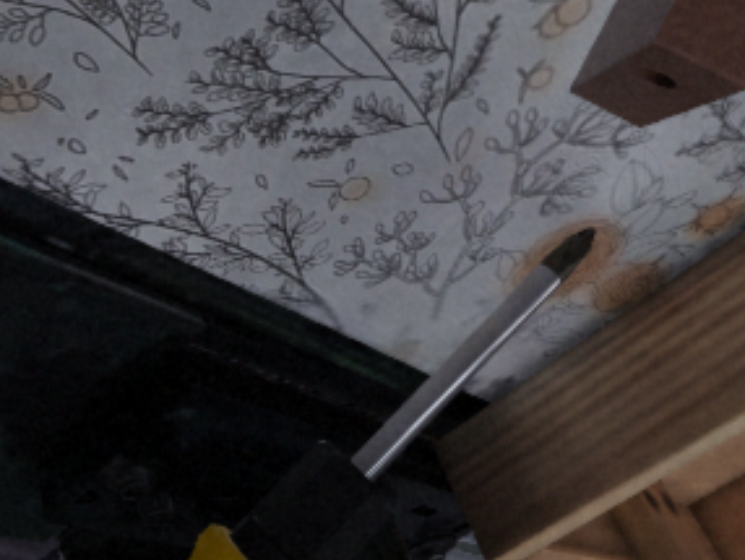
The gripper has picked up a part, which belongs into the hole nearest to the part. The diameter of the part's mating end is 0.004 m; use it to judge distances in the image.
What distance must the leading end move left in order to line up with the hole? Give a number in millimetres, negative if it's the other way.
1.7
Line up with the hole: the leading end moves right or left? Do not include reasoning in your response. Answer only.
left
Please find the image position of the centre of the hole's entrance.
(658, 78)
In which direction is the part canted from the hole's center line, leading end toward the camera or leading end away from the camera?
away
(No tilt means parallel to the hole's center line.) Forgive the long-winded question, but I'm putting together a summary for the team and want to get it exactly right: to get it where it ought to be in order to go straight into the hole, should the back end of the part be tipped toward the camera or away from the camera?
Away
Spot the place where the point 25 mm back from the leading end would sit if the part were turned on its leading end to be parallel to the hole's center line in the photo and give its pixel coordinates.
(506, 391)
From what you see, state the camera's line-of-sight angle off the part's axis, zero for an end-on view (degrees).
68.7
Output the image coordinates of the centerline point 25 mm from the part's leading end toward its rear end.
(467, 360)
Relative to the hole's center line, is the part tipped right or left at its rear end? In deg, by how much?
14.6° left
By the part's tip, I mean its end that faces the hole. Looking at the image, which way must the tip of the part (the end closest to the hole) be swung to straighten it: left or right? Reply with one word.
left
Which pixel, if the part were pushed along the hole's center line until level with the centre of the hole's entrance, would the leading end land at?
(668, 88)
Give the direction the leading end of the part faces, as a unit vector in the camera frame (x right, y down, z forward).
[0.71, -0.70, 0.11]
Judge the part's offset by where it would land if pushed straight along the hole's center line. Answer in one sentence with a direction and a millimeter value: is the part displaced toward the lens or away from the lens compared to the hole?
It is displaced 2.1 mm away from the lens.
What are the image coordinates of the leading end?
(592, 229)
